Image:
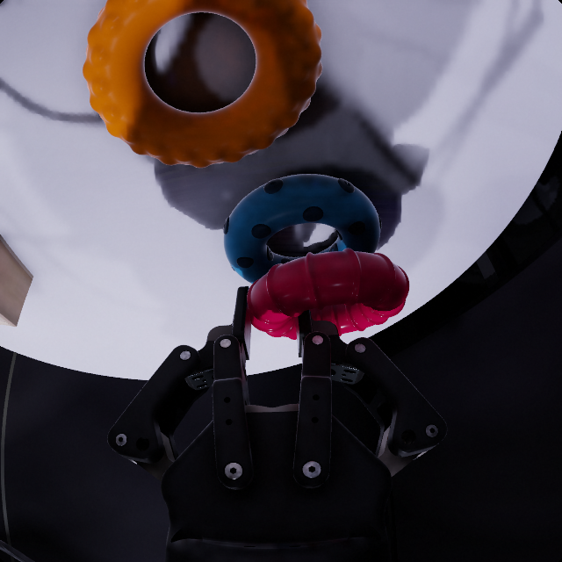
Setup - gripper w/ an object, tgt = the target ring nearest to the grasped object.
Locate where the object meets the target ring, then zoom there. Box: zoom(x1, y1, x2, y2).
zoom(160, 130, 420, 390)
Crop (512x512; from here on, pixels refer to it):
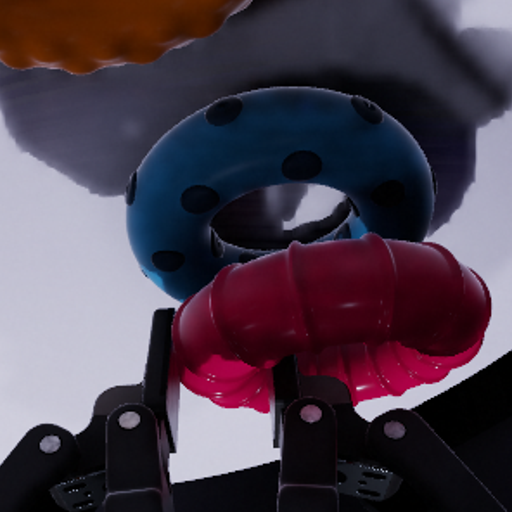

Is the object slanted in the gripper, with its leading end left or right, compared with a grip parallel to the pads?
Left

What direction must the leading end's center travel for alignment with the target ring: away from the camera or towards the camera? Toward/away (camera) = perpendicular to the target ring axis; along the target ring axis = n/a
Towards

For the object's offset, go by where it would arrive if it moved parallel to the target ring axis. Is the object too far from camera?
Yes

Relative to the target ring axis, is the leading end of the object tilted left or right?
Right

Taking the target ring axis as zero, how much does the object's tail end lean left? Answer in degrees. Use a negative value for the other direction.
2

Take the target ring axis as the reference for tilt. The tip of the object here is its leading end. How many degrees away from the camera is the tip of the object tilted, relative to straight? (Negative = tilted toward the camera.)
-8°

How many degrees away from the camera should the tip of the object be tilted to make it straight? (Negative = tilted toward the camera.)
8°
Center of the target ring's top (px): (289, 257)
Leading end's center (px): (325, 297)
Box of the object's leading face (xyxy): [195, 228, 452, 342]
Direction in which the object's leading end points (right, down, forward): [-0.08, -0.91, 0.41]
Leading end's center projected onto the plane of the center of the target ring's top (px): (321, 277)
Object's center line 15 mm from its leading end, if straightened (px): (333, 341)
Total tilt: 8°
